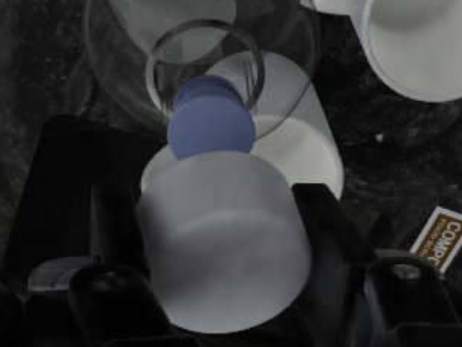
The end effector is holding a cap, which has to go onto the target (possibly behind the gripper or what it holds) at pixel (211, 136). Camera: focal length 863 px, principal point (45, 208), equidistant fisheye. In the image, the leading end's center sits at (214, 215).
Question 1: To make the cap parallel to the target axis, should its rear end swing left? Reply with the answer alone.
yes

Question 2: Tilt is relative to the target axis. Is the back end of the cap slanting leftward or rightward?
It slants rightward.

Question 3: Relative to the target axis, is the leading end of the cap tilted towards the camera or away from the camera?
towards

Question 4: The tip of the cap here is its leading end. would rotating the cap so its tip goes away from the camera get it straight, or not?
yes

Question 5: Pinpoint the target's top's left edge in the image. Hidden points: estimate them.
(166, 139)

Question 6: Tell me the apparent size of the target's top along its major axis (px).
89 px

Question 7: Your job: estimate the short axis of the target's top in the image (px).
77 px

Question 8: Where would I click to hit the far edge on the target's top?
(213, 174)

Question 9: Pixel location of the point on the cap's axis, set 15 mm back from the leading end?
(228, 268)

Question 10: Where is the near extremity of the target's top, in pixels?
(208, 95)

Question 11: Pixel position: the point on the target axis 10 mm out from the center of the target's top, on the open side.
(212, 158)

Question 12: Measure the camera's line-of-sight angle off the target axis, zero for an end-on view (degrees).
29°

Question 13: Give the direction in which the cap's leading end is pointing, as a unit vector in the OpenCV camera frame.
[-0.02, -0.64, 0.77]

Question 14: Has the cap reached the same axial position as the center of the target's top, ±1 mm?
no

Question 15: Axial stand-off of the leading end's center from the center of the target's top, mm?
35.5 mm

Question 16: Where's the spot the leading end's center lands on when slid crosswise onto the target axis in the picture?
(216, 223)

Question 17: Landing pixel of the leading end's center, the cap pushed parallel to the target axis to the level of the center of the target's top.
(209, 129)
